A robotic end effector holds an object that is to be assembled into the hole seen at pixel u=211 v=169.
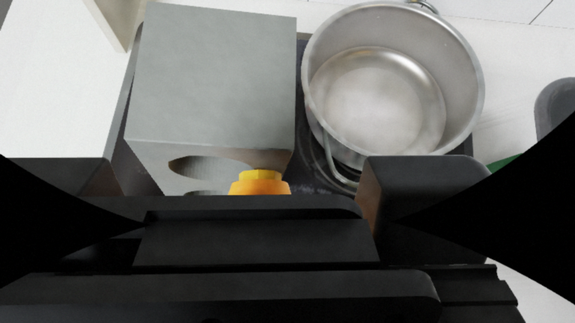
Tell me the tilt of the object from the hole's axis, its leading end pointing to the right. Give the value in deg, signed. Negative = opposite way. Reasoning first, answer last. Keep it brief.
Leading end at (260, 173)
10 mm back along its center line: (259, 195)
If it were straight, that would be at (259, 195)
The difference has a component of 0.7 px to the right
At about 2.29 px/mm, that's 0.7 / 2.29 = 0.3 mm
Its back end leans asin(0.3 / 10) = 2° that way, so its leading end points to the left
Answer: -2
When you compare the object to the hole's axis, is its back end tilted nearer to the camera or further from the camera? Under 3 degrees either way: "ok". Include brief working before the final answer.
If it were straight, the object would be seen about 73° from end-on
It's seen about 78° from end-on
Its back end leans 78 - 73 = 5° further from the camera, so its leading end points nearer to the camera
Answer: further
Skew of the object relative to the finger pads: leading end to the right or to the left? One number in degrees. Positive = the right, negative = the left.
1
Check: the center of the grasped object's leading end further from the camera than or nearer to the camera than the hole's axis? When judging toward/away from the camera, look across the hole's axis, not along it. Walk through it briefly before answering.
Leading end at (260, 173), hole at (211, 169)
Gap along the axis ≈ 1.7 mm
Pushed straight in, it lands at (260, 169)
Its miss has a component of 3.0 px nearer to the camera
Scale that way ≈ 0.65 px/mm
Offset = 3.0 / 0.65 = 4.6 mm
Answer: nearer
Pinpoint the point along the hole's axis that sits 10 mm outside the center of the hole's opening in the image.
(209, 191)
